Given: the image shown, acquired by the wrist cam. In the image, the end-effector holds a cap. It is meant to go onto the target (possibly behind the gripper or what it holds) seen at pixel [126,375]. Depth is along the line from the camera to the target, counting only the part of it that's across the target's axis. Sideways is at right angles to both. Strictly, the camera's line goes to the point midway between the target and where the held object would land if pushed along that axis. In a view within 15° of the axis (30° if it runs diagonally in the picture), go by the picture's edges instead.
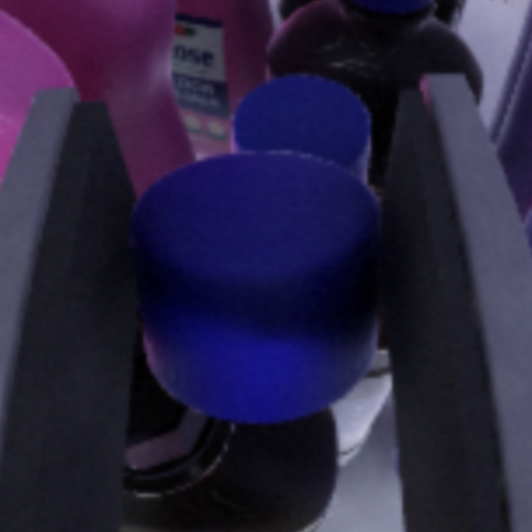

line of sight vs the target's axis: 24°
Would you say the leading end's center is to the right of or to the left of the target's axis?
right
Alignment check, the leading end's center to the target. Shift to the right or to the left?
left
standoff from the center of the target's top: 16.9 mm
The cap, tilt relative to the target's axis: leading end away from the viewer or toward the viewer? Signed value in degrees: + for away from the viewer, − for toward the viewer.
-22
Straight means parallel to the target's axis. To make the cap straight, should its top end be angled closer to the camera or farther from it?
It should be angled closer to the camera.
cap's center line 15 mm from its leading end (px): [256, 234]
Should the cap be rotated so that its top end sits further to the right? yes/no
no
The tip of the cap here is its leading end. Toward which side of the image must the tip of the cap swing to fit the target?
Right
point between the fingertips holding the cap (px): [253, 165]
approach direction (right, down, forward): [0.03, 0.61, 0.79]
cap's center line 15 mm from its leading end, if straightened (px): [257, 275]
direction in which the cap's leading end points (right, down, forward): [0.04, 0.87, 0.49]
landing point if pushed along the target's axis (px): [264, 381]
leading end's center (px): [261, 335]
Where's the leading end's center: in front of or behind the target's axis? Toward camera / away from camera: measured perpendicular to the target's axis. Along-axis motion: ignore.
in front
